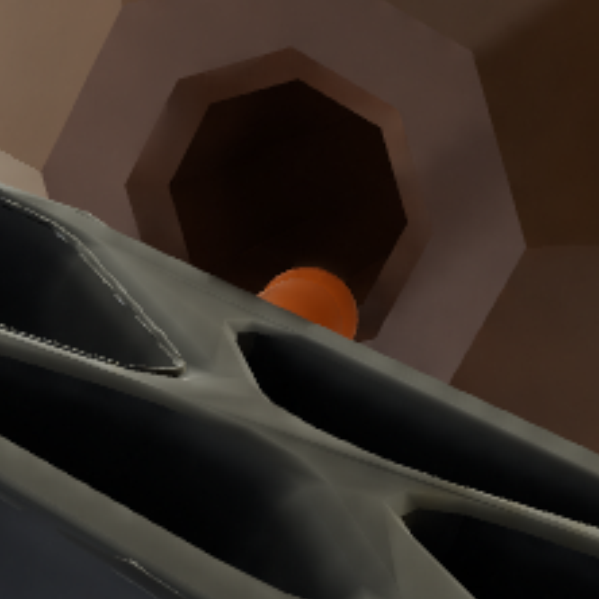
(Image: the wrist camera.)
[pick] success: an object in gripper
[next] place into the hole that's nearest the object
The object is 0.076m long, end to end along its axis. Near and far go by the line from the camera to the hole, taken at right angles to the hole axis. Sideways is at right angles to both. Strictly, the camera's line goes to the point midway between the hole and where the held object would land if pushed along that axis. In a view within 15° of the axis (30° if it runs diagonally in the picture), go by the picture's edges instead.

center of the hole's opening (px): [276, 208]
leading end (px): [322, 308]
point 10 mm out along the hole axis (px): [201, 243]
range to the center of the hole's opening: 10.1 cm
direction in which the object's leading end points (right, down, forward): [0.28, -0.16, 0.95]
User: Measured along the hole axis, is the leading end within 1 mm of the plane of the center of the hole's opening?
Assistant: yes
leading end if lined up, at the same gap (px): [272, 210]
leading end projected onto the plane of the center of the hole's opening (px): [325, 305]
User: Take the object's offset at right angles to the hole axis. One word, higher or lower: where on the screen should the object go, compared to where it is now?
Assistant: higher
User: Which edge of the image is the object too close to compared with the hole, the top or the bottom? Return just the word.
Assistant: bottom
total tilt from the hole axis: 0°
